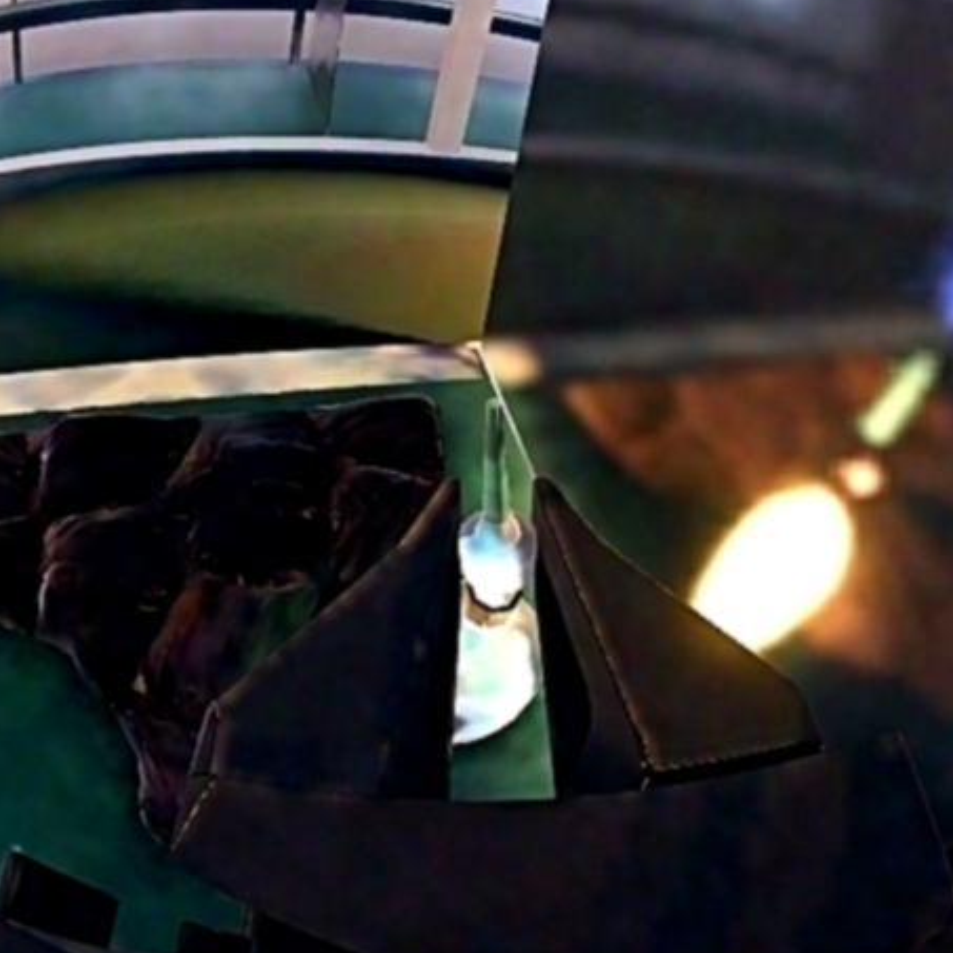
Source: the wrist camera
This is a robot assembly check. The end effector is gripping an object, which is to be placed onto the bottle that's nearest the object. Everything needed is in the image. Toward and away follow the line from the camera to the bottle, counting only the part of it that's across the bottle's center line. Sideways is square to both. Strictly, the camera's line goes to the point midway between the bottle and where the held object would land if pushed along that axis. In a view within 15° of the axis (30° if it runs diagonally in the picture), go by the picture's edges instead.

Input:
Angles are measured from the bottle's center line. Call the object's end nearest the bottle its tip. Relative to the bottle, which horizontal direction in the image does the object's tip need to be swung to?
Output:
Left
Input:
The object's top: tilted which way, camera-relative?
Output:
Toward the camera.
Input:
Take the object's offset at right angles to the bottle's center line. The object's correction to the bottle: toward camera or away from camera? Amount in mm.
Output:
Toward camera, 5 mm.
